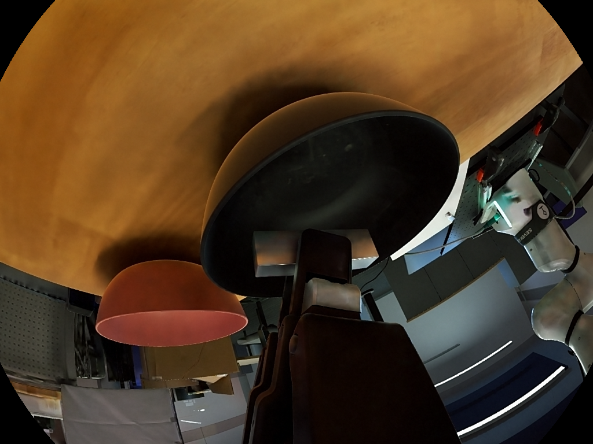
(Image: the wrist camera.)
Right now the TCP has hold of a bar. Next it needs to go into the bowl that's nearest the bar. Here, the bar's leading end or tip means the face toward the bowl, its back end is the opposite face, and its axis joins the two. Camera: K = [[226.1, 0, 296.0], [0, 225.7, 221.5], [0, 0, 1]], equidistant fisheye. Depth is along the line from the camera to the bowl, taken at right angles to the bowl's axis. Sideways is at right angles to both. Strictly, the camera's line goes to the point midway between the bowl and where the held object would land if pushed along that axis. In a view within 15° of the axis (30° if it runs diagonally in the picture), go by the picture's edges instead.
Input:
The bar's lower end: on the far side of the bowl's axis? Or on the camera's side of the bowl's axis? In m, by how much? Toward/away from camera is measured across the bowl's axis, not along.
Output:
0.0322 m to the camera's side
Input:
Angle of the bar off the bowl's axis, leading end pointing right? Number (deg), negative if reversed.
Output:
8
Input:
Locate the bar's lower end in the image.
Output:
[312, 236]
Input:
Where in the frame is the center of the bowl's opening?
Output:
[348, 240]
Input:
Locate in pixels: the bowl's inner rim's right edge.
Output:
[453, 184]
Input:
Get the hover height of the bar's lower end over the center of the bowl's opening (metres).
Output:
0.0039
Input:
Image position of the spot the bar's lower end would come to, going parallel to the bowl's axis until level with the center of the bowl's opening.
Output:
[309, 230]
